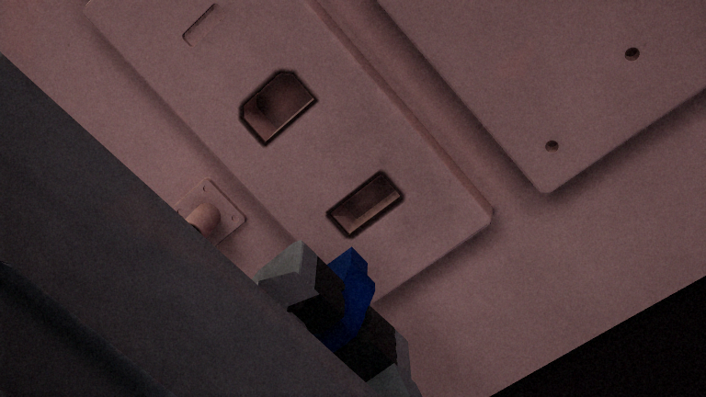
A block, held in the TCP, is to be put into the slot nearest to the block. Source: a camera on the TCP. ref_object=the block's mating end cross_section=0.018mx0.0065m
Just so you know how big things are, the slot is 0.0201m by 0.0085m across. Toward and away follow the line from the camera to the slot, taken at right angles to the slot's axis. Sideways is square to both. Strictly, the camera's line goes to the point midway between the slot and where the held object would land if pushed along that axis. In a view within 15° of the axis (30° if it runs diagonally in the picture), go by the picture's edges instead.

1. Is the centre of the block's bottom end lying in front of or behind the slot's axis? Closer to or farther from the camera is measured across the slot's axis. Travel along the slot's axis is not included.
behind
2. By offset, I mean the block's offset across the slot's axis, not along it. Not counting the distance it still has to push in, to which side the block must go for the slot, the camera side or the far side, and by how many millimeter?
To the camera side, 7.3 mm.
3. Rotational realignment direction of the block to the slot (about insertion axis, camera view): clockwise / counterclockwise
counterclockwise
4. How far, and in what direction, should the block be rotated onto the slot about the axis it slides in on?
2 degrees counterclockwise
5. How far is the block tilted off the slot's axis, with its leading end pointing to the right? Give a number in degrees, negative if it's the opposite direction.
-11
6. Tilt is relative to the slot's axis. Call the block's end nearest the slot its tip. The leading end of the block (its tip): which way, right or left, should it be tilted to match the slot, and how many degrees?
Right, 11°
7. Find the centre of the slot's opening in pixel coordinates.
(364, 205)
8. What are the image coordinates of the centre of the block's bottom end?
(333, 273)
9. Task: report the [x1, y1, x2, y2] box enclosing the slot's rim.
[328, 174, 401, 235]
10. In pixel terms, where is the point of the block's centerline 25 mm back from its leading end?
(327, 333)
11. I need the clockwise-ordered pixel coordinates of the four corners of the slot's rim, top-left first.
(328, 214), (380, 174), (401, 196), (348, 235)
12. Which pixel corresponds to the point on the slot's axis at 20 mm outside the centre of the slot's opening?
(349, 237)
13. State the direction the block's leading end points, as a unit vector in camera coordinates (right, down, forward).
[0.03, -0.46, 0.88]
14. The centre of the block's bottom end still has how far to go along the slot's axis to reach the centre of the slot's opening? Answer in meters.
0.0274 m
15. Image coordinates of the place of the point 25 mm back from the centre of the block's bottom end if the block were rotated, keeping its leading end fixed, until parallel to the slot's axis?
(308, 327)
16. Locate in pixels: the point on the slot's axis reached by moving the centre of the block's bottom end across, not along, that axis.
(342, 250)
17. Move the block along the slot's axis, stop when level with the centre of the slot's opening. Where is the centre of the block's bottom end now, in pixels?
(355, 226)
